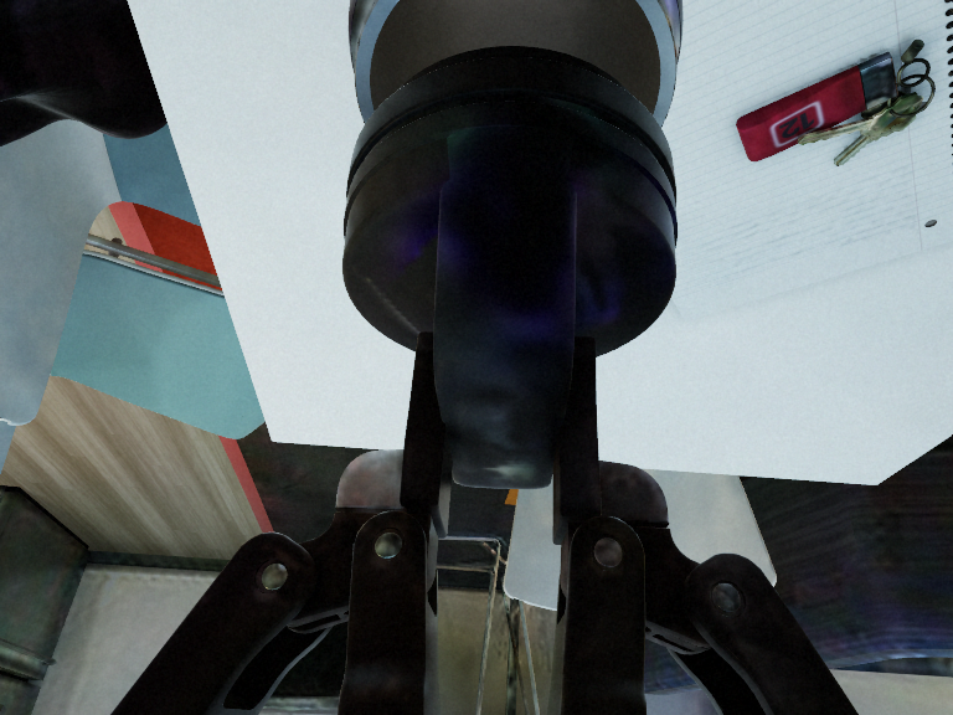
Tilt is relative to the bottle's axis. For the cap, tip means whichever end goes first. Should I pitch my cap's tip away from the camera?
Yes.
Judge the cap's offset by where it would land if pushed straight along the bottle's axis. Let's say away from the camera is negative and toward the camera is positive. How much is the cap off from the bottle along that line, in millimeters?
-12.1 mm
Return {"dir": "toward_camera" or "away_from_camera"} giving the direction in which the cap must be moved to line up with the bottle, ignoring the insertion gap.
{"dir": "toward_camera"}
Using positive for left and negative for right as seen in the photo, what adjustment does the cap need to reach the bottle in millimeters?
-0.8 mm
